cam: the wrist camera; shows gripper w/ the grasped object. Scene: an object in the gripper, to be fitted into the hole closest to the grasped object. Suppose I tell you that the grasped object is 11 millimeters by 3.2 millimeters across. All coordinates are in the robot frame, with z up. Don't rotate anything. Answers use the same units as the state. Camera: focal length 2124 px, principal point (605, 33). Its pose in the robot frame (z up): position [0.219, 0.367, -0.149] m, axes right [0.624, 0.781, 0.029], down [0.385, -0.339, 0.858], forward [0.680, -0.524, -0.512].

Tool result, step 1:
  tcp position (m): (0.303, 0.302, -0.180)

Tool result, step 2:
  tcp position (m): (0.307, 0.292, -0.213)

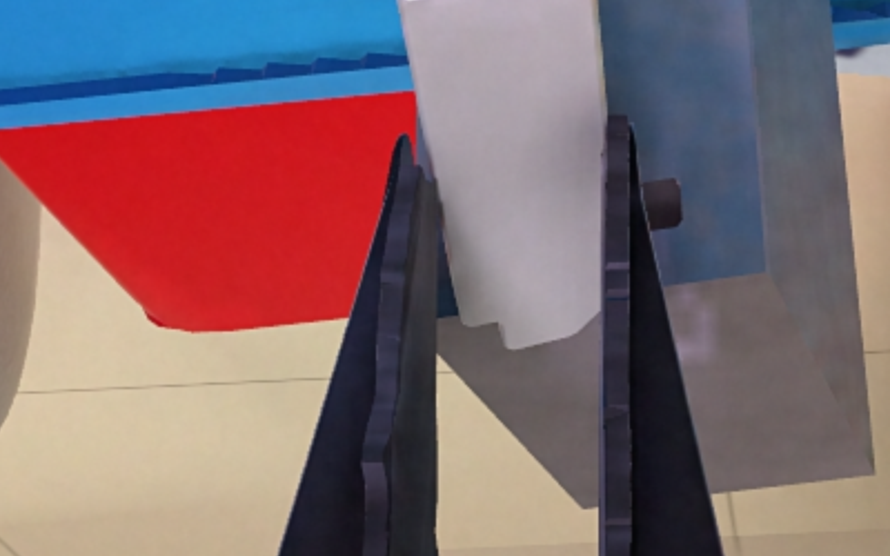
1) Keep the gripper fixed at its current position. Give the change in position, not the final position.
(0.000, 0.000, 0.000)
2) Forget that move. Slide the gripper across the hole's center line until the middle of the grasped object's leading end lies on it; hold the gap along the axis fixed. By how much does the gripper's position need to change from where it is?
(0.001, 0.003, -0.010)
